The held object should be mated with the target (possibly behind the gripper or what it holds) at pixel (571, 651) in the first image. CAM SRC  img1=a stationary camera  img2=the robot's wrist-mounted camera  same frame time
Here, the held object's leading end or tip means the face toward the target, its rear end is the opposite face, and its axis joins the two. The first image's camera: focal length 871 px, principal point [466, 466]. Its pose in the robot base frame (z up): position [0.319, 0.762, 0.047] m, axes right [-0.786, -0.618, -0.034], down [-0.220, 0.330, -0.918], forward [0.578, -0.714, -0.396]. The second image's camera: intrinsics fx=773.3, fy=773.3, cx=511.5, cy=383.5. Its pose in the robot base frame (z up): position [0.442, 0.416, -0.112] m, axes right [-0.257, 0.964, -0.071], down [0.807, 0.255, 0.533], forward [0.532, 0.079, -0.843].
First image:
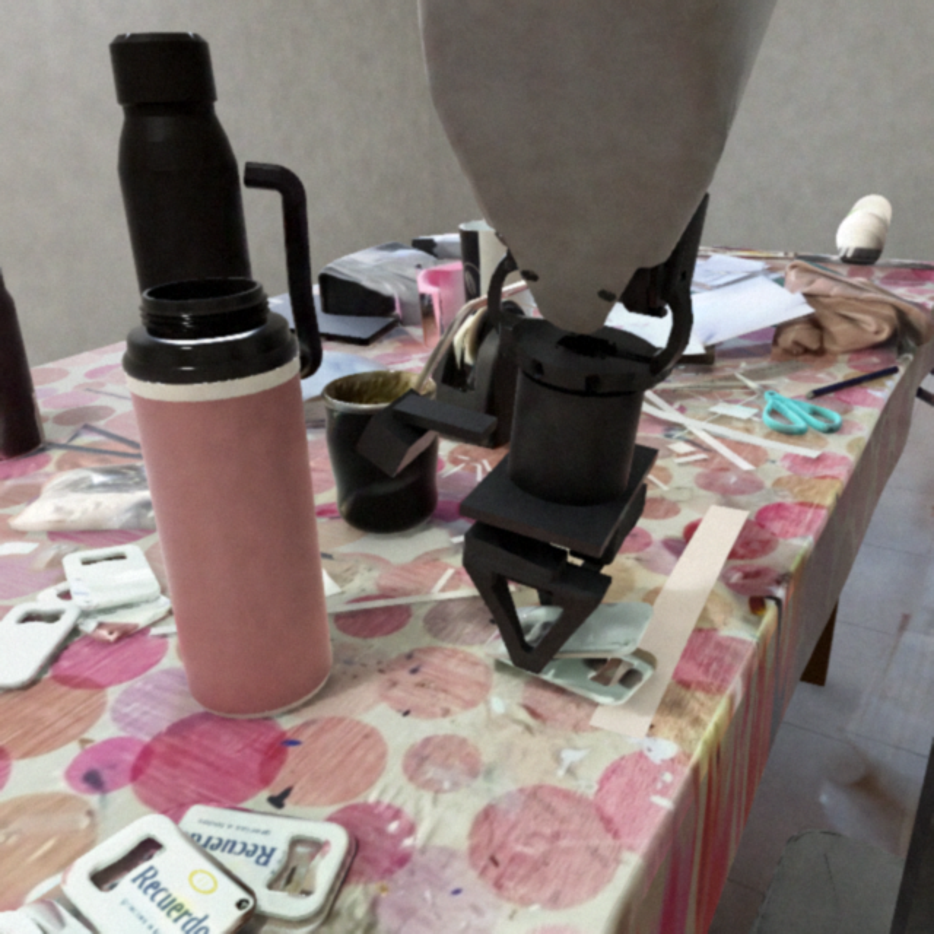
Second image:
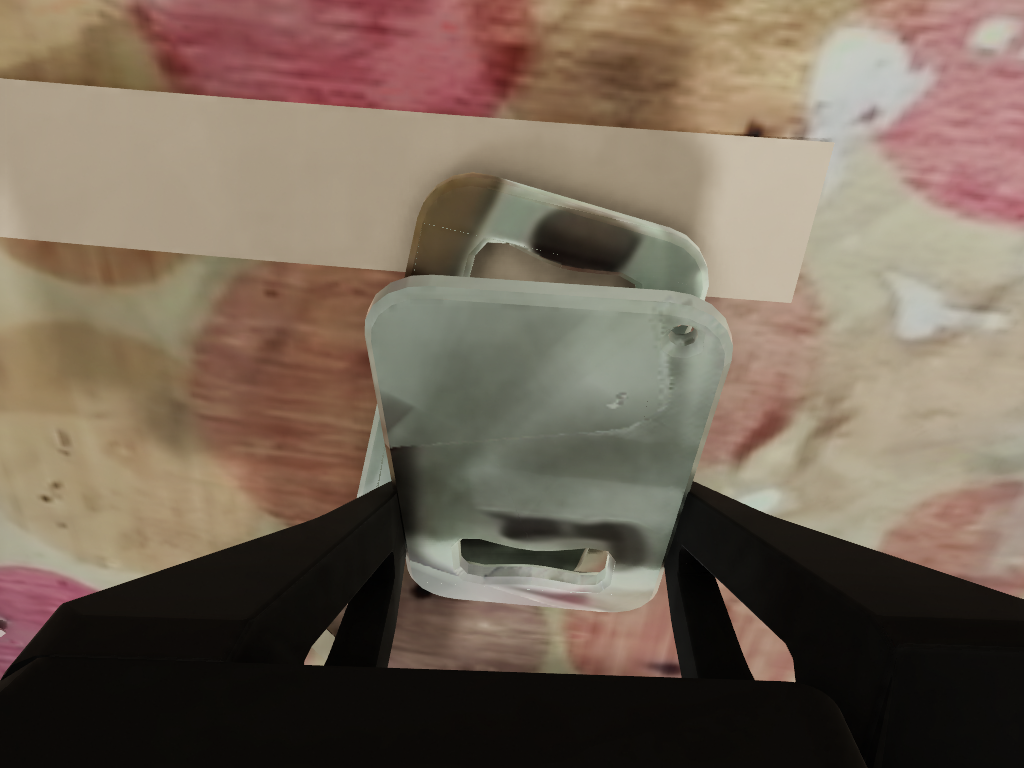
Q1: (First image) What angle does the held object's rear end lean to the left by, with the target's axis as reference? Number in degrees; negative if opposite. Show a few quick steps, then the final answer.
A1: Leading end at [568, 633]
10 mm back along its center line: [564, 616]
If it were straight, that would be at [569, 617]
The difference has a component of 4.9 px to the left
At about 1.94 px/mm, that's 4.9 / 1.94 = 2.5 mm
Its rear end leans asin(2.5 / 10) = 14° that way, so its leading end points to the right
Final answer: 14
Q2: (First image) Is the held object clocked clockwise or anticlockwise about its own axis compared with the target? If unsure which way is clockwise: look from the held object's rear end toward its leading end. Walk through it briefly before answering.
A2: Across its leading end, its midline runs from [497, 635] to [646, 632]
Matched to the target, that would run from [506, 626] to [639, 642]
So it's rolled about 13° anticlockwise
Final answer: anticlockwise
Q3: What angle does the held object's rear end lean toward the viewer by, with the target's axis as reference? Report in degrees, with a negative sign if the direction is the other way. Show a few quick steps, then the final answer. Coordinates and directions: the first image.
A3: Leading end at [568, 633]
10 mm back along its center line: [564, 616]
If it were straight, that would be at [569, 617]
The difference has a component of 1.0 px away from the viewer
At about 1.07 px/mm, that's 1.0 / 1.07 = 0.9 mm
Its rear end leans asin(0.9 / 10) = 5° that way, so its leading end points toward the viewer
Final answer: -5
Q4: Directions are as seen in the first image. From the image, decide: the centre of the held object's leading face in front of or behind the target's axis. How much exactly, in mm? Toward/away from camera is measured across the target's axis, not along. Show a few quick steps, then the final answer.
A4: The first image: leading end at [568, 633], target at [571, 651]
The second image: leading end at [538, 470], target at [512, 417]
Let g be the gap along the axis, d the offset away from the first image's camera, and s the offset to the right in the first image
s ≈ -1.7 mm
In the first image it looks 9.2 mm out along the axis: 0.82 g + 0.58 d = 9.2
In the second image it looks 5.5 mm across the axis (right is positive): -0.92 d - 0.38 s = 5.5
Solving: g = 15.0 mm, d = -5.3 mm
Final answer: in front, 5.3 mm
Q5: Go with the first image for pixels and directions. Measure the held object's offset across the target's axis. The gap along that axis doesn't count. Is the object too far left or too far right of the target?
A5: left
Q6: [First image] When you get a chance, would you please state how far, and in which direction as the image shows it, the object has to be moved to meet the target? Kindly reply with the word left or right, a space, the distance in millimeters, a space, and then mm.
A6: right 1.7 mm
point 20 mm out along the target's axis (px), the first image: [572, 620]
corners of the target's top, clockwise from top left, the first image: [481, 647], [532, 606], [664, 656], [618, 706]
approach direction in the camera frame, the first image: [0.03, 0.92, 0.40]
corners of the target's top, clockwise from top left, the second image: [426, 161], [731, 248], [572, 598], [347, 543]
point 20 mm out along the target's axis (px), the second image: [503, 487]
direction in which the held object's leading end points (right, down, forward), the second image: [0.09, -0.74, 0.67]
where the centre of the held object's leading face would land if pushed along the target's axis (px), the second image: [542, 419]
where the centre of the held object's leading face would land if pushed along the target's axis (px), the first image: [568, 657]
